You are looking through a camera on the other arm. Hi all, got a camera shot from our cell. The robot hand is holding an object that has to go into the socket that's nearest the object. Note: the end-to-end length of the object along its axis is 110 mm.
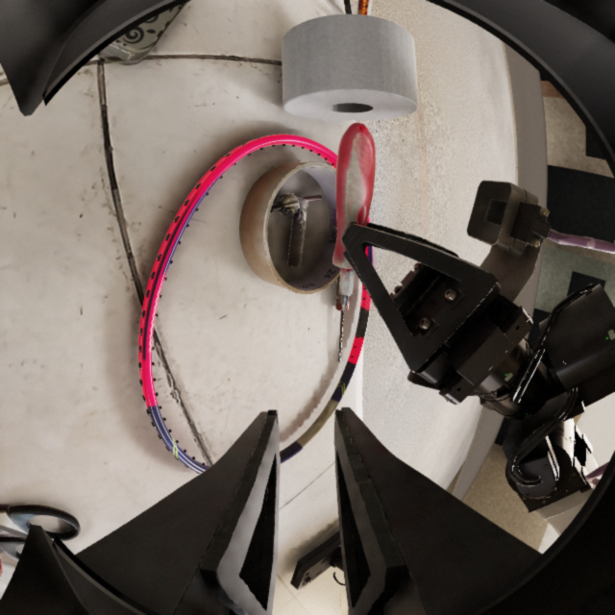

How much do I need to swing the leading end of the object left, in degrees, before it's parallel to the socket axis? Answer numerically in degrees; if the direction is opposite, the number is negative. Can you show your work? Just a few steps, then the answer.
Leading end at x=358, y=123
50 mm back along its center line: x=352, y=214
If it were straight, that would be at x=359, y=214
The difference has a component of 6.6 px left
At about 1.85 px/mm, that's 6.6 / 1.85 = 3.6 mm
Its back end leans asin(3.6 / 50) = 4° that way, so its leading end points right
So: 4
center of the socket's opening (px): x=350, y=108
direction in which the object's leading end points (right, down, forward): [0.05, -0.92, -0.39]
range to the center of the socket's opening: 19.1 cm
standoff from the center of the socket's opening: 12.3 mm
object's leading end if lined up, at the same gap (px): x=351, y=128
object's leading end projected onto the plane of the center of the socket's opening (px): x=357, y=101
